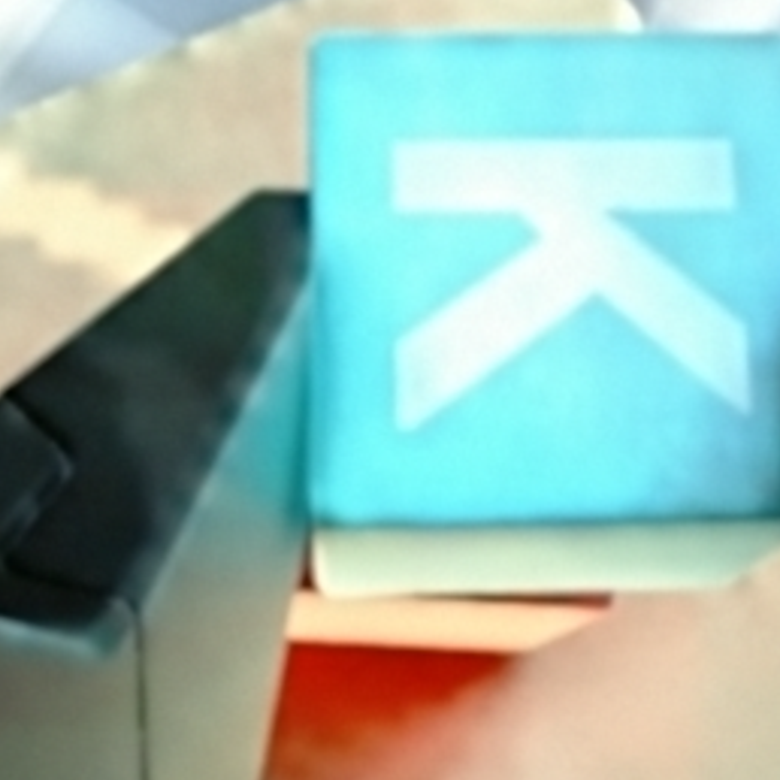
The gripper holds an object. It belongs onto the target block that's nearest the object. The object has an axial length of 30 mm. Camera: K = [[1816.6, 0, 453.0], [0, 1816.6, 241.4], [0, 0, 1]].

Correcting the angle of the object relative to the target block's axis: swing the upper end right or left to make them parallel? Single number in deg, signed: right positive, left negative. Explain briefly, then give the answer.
Lower end at (517, 388)
30 mm back along its center line: (567, 266)
If it were straight, that would be at (647, 257)
The difference has a component of 78.7 px left
At about 17.04 px/mm, that's 78.7 / 17.04 = 4.6 mm
Its upper end leans asin(4.6 / 30) = 9° that way, so its lower end points right
So: 9
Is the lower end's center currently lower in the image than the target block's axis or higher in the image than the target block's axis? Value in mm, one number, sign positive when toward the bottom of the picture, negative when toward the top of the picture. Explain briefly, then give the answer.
Lower end at (517, 388), target block at (454, 430)
Gap along the axis ≈ 27.2 mm
Pushed straight on, it lands at (439, 467)
Its miss has a component of 37.4 px toward the bottom of the picture
Scale that way ≈ 11.4 px/mm
Offset = 37.4 / 11.4 = 3.3 mm
So: 3.3
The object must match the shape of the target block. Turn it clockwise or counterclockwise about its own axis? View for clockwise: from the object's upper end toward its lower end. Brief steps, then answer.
Across its lower end, its midline runs from (316, 391) to (715, 385)
Matched to the target block, that would run from (316, 380) to (716, 396)
So it's rolled about 3° counterclockwise
So: Clockwise
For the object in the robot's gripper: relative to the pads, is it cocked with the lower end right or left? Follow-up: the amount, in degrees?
0°
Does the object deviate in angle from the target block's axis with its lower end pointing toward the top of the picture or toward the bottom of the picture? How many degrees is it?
Up, 1°
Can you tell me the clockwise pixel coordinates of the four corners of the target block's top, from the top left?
(292, 254), (617, 283), (620, 611), (274, 593)
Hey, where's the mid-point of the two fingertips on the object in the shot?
(517, 276)
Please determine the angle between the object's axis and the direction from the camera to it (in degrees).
14°
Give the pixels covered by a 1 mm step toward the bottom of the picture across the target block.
11.3
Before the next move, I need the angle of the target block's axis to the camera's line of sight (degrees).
18°
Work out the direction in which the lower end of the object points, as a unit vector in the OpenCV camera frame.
[-0.06, 0.31, 0.95]
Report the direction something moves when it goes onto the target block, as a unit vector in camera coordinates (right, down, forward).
[-0.21, 0.32, 0.92]
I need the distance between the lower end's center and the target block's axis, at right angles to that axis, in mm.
3.5 mm
